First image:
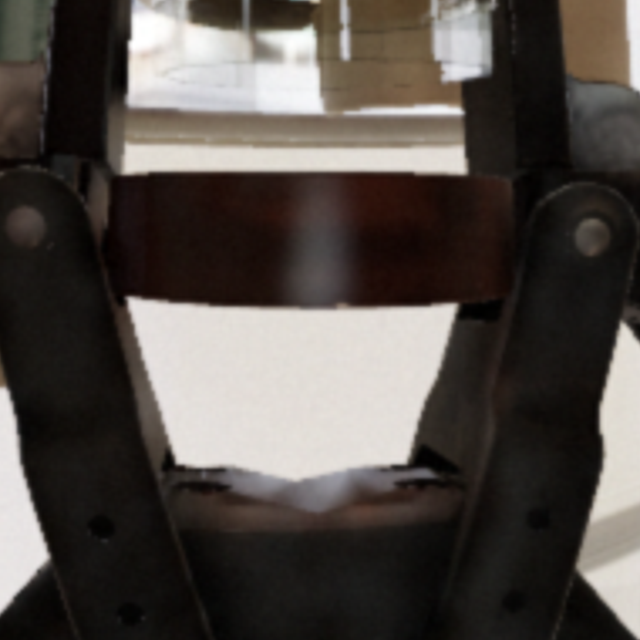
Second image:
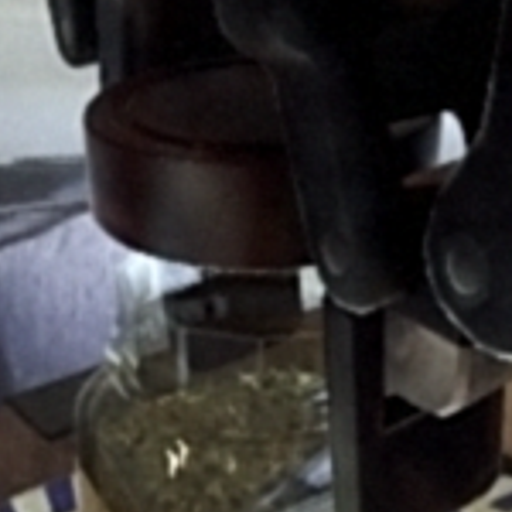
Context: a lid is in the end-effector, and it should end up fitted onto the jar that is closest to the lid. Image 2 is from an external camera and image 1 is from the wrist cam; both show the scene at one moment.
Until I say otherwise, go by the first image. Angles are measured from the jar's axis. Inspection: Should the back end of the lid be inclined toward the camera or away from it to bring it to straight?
The back end should be inclined 4° away from the camera.
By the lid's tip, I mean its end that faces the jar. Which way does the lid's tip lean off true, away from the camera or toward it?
Away
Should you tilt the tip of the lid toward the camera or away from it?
toward
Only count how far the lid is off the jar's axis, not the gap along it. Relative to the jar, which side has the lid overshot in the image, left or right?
Left
